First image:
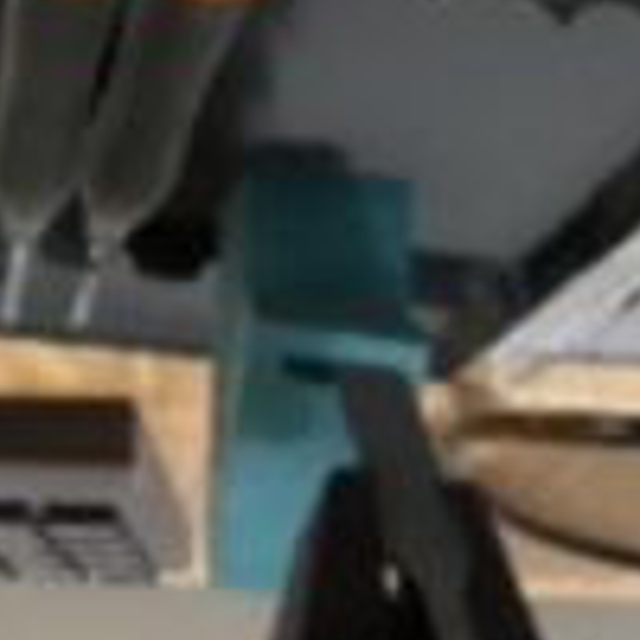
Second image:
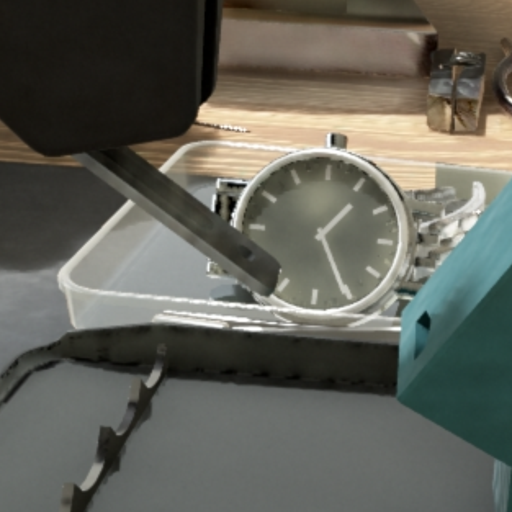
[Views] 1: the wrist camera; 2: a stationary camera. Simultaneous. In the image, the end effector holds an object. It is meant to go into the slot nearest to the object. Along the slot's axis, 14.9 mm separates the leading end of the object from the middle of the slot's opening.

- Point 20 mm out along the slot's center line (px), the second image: (255, 226)
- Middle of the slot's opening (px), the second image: (422, 331)
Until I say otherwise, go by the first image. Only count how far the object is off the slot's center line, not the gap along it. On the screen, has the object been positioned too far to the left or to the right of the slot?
It has been positioned too far to the right.
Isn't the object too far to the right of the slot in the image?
Yes
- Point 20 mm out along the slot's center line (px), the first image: (342, 436)
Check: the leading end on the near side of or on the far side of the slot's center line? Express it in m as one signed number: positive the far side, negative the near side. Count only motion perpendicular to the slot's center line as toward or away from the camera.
-0.0033
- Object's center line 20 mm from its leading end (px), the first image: (398, 465)
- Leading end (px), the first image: (369, 369)
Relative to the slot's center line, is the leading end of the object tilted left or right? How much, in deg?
2.6 degrees right
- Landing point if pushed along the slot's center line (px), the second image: (395, 354)
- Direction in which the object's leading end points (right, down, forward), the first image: [-0.17, -0.40, 0.90]
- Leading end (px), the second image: (276, 281)
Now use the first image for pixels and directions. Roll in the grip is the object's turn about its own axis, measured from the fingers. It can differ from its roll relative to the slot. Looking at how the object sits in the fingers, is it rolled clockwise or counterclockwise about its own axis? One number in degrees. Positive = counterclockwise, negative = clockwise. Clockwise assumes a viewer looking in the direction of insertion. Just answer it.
0.3
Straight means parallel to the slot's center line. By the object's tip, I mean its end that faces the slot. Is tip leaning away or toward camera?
toward
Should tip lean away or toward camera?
away
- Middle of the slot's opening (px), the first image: (320, 373)
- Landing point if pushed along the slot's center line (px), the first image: (350, 328)
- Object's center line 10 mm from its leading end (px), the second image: (193, 220)
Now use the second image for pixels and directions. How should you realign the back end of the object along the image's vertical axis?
Tilt it down
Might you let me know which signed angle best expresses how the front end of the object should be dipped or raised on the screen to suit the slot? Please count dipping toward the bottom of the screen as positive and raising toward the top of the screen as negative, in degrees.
-5.9°
